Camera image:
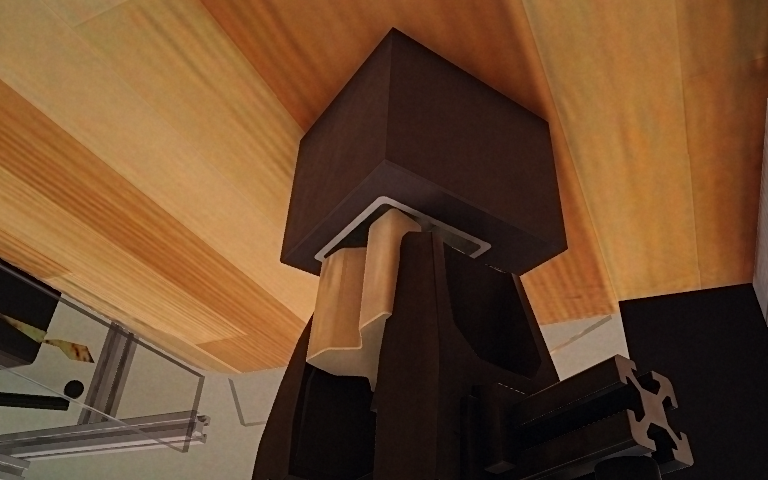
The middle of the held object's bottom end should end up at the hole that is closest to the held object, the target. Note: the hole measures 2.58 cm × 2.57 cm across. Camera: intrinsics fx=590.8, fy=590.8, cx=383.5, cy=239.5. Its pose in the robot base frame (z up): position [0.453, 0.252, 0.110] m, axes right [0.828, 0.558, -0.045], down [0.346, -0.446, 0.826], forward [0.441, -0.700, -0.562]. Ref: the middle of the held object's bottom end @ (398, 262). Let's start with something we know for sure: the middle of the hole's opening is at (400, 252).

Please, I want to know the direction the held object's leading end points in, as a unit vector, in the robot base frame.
[0.08, -0.09, -0.99]

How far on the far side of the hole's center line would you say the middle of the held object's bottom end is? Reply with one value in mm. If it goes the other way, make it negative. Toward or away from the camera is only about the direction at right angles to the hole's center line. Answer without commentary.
-0.4

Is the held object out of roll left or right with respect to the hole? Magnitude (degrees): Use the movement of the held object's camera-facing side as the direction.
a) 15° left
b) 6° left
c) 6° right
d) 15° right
c

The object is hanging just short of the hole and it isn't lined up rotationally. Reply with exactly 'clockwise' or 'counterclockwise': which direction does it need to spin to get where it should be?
counterclockwise

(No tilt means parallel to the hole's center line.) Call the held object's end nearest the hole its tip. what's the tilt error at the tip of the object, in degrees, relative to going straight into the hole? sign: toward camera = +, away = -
-7°

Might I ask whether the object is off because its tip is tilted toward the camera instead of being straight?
No

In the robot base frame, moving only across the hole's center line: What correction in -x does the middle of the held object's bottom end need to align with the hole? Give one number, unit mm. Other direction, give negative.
-0.4

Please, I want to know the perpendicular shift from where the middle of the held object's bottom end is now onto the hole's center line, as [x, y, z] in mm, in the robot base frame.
[0.4, -0.2, 0.0]
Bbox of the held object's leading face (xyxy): [319, 205, 480, 308]
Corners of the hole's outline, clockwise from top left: (320, 257), (384, 201), (483, 246), (412, 292)
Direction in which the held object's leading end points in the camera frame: [0.06, -0.75, 0.66]
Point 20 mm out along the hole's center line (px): (397, 335)
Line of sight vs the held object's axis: 51°
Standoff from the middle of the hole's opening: 2.8 mm
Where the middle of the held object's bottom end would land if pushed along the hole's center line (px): (398, 251)
